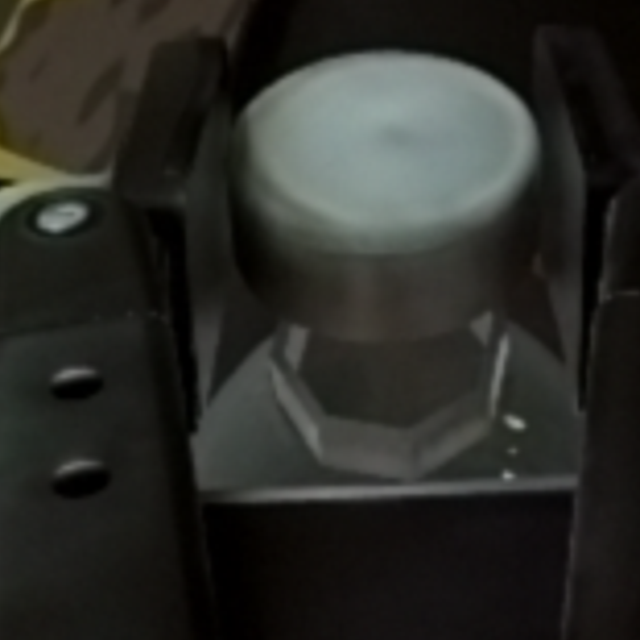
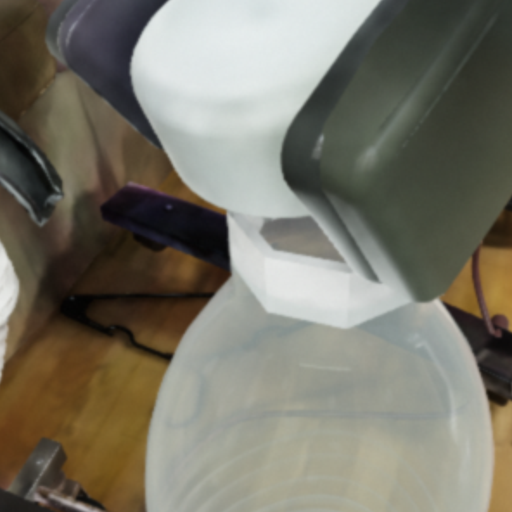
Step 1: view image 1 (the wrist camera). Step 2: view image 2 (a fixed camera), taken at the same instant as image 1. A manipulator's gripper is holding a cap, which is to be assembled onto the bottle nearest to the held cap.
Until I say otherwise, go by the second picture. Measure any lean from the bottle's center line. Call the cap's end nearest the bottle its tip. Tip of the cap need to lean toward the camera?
Yes
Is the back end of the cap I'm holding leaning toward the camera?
Yes.
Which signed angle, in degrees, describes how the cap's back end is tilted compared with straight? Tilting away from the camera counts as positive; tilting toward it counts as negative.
-11°
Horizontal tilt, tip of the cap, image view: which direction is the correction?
Left
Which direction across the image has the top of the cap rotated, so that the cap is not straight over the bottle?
Left
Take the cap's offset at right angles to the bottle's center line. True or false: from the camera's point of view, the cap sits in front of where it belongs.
True
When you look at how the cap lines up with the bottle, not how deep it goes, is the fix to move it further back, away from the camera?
Yes
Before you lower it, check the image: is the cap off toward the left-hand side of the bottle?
Yes
